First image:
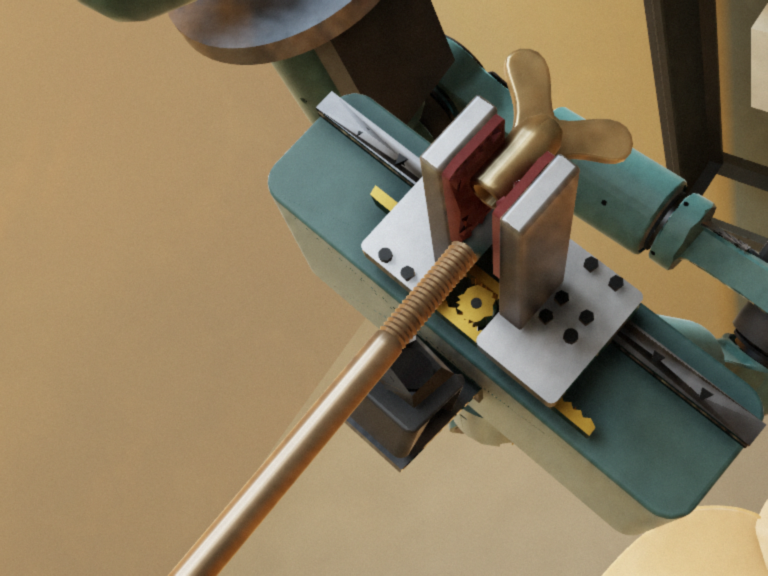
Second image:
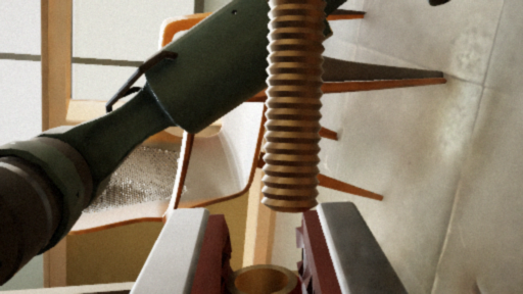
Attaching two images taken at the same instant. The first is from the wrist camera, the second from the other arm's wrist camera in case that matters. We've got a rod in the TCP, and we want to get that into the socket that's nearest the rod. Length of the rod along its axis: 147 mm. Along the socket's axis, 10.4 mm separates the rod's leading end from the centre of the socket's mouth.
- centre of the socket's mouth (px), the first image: [486, 196]
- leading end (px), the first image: [466, 249]
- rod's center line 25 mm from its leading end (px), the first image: [392, 337]
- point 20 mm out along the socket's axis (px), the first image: [421, 267]
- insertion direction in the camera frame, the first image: [0.66, -0.73, 0.15]
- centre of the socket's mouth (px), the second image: [261, 280]
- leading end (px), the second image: [289, 209]
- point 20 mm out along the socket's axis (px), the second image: [253, 119]
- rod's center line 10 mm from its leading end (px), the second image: [292, 118]
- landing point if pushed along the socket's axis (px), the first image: [499, 213]
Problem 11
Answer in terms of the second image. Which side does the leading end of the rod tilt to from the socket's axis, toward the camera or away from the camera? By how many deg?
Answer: 12° toward
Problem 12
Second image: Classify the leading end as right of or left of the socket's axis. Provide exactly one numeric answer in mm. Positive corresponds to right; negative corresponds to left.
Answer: 4
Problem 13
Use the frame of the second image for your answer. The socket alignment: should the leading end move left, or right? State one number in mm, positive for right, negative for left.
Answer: -4
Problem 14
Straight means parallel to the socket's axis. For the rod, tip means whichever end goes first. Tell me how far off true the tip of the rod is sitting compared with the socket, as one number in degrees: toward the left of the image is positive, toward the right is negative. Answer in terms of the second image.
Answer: 4°
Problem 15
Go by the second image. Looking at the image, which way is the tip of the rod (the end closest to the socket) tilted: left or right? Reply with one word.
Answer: left
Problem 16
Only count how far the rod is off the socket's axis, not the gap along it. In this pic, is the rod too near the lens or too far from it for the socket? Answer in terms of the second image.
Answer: Too near
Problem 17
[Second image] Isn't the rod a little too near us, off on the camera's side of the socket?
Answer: Yes
